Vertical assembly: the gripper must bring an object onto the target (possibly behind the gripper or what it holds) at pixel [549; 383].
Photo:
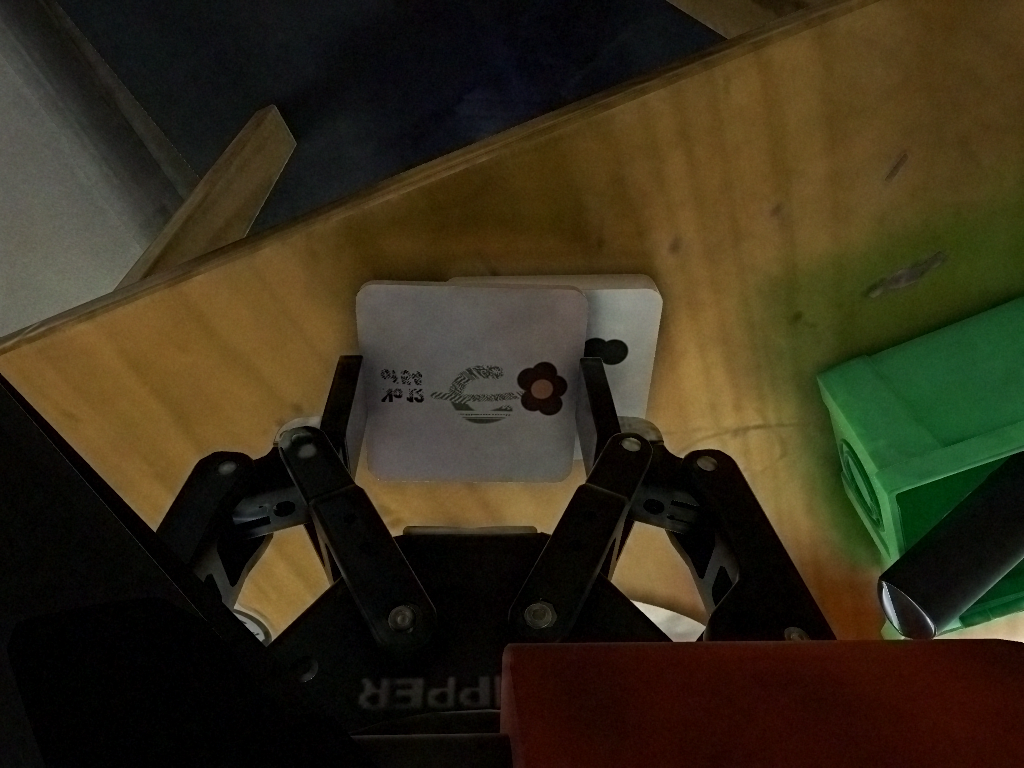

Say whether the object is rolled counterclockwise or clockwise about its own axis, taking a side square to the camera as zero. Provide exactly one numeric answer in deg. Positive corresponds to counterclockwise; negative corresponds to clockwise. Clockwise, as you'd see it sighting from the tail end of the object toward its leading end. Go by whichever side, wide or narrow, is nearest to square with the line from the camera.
1

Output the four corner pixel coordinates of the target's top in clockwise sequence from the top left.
(439, 289), (668, 288), (638, 459), (448, 462)

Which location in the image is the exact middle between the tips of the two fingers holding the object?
(470, 368)

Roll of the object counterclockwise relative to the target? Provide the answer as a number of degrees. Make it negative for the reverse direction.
-2

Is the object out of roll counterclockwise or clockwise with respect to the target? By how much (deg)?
2 deg clockwise

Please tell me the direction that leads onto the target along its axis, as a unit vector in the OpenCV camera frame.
[-0.04, -0.58, 0.81]

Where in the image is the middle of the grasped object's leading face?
(472, 386)

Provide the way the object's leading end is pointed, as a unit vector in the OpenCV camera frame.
[-0.04, -0.46, 0.89]

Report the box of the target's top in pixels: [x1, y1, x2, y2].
[439, 288, 668, 462]

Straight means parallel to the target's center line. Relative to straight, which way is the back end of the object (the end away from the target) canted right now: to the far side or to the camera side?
Camera side

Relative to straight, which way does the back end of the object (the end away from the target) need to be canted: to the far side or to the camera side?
Far side

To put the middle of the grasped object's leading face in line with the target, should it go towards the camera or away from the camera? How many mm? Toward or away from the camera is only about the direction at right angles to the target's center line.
6.5 mm away

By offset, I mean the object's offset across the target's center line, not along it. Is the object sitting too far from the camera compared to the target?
No

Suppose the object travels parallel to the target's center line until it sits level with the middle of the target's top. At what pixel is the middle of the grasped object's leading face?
(472, 373)

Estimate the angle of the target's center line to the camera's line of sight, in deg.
36

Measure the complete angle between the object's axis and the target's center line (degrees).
8
